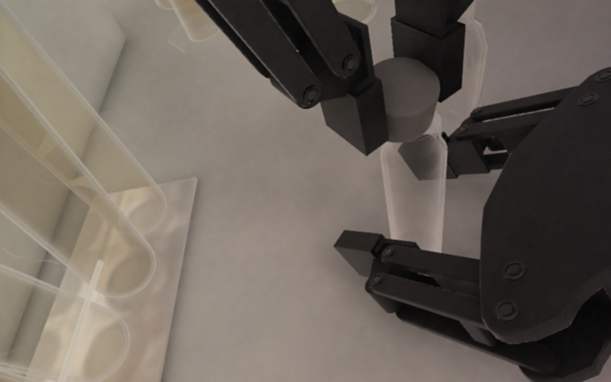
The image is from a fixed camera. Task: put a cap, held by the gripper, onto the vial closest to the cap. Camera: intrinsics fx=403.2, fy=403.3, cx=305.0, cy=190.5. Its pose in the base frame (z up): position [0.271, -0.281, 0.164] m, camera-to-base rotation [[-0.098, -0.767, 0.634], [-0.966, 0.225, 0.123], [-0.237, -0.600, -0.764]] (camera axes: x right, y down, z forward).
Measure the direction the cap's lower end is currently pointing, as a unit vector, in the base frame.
[0.19, 0.11, -0.98]

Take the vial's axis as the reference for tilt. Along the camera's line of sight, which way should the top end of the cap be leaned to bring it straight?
Away from the camera

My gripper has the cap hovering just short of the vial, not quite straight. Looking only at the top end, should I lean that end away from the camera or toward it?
Away from the camera.

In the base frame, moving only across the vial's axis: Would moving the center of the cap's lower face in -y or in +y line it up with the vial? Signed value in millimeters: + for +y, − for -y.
-4.1

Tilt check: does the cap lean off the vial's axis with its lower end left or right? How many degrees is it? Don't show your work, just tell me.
8 degrees left

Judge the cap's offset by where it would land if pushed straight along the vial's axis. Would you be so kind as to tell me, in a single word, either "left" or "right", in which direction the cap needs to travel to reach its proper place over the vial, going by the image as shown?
right

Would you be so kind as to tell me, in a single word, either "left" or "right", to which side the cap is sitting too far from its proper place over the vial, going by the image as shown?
left

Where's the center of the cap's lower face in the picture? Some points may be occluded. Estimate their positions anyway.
(396, 114)

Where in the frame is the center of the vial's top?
(411, 119)

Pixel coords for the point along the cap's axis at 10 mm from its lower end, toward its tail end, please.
(400, 90)

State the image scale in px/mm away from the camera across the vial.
2.4

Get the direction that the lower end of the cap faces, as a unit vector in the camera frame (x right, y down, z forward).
[0.11, 0.47, 0.88]

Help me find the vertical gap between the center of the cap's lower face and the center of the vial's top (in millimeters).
3.0

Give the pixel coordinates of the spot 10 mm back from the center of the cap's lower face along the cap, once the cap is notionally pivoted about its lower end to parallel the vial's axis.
(394, 86)

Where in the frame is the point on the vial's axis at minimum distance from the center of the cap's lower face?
(411, 111)

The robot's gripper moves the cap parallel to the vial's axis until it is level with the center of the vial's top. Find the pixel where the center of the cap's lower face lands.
(397, 121)

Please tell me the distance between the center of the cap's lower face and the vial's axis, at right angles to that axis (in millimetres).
4.1
